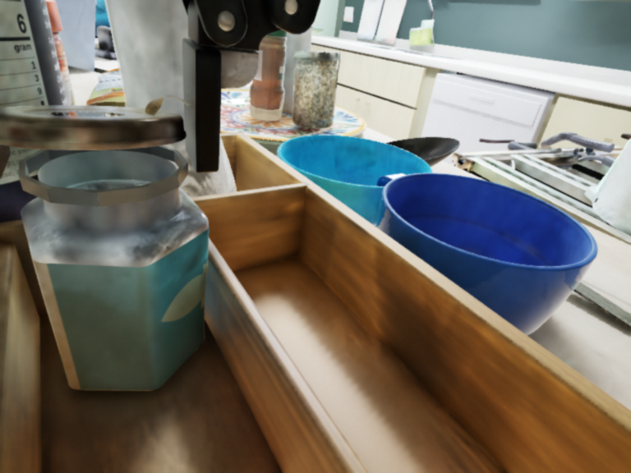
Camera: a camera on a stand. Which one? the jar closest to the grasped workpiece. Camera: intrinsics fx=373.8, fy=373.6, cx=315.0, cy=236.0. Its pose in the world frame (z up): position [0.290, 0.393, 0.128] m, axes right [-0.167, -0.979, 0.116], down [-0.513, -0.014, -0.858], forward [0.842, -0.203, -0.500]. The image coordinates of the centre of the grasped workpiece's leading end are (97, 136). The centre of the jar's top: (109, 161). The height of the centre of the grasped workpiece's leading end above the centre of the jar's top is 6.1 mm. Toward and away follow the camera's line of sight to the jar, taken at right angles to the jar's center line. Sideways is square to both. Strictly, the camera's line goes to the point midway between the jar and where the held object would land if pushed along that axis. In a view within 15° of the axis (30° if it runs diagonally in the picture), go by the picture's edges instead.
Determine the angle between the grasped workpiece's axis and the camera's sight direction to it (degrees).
82.4

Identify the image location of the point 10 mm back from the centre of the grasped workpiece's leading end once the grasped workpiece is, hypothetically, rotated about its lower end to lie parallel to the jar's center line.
(90, 101)

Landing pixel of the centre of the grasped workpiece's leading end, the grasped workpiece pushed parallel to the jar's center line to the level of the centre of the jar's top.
(100, 156)

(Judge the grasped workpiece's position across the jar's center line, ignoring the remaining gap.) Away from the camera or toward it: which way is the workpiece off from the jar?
away

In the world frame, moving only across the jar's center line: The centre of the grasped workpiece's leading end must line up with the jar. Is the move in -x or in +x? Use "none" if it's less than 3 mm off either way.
-x

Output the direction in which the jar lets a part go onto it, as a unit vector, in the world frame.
[0.00, 0.00, -1.00]

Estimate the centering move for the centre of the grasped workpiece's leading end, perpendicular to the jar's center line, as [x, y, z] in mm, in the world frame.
[-4.0, -3.5, 0.0]

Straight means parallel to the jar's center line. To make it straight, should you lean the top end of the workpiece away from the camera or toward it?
toward

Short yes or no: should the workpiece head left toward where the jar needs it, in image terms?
No

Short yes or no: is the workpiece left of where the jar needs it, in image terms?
Yes
